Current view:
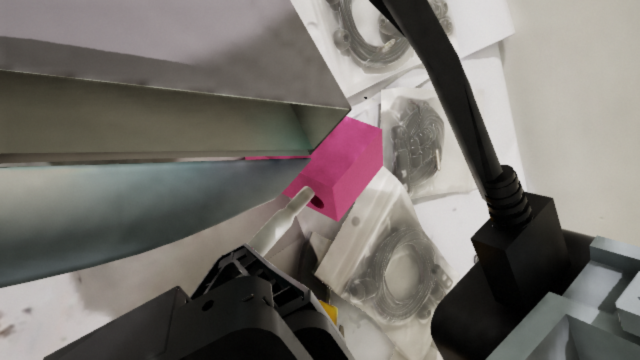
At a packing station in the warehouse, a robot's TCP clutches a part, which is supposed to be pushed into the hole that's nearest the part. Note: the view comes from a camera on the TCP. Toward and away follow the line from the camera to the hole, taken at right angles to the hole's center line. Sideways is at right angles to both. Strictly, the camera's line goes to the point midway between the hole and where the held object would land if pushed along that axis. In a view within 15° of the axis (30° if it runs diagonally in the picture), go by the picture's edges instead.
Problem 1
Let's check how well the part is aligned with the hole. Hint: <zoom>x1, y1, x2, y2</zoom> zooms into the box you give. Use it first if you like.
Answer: <zoom>260, 150, 360, 250</zoom>
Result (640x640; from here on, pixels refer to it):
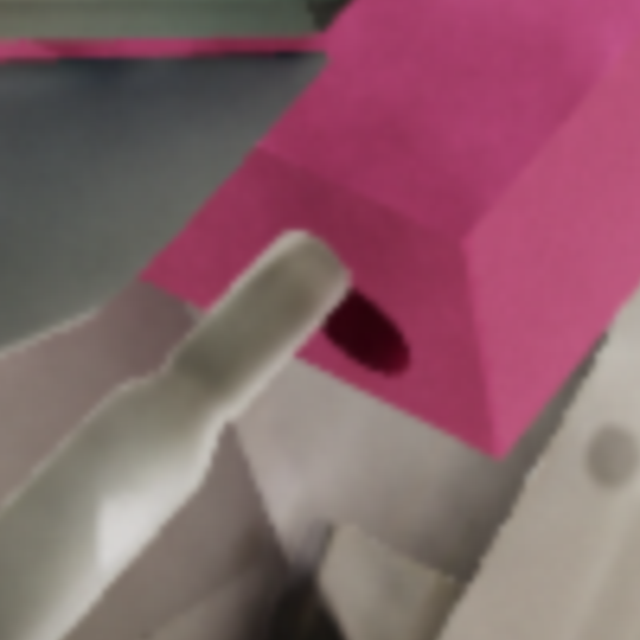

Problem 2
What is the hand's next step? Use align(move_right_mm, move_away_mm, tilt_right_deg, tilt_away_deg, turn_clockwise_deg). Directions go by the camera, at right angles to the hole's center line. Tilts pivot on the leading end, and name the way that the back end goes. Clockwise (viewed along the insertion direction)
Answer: align(5.4, 9.1, 1, 1, 0)

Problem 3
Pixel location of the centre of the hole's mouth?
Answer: x=358, y=328

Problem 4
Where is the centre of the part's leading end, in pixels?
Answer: x=317, y=260

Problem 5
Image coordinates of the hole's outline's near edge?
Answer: x=378, y=306

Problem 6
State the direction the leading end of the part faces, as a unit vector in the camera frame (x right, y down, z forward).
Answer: [0.58, -0.64, 0.50]

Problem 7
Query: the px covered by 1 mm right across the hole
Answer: 13.6

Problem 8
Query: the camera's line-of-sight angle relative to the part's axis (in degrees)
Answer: 62

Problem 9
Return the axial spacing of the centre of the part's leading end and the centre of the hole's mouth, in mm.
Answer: 2.6

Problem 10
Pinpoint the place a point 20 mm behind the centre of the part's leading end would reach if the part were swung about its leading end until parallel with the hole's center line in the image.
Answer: x=141, y=460

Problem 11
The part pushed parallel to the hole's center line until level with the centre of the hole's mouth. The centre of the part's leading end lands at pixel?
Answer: x=339, y=235
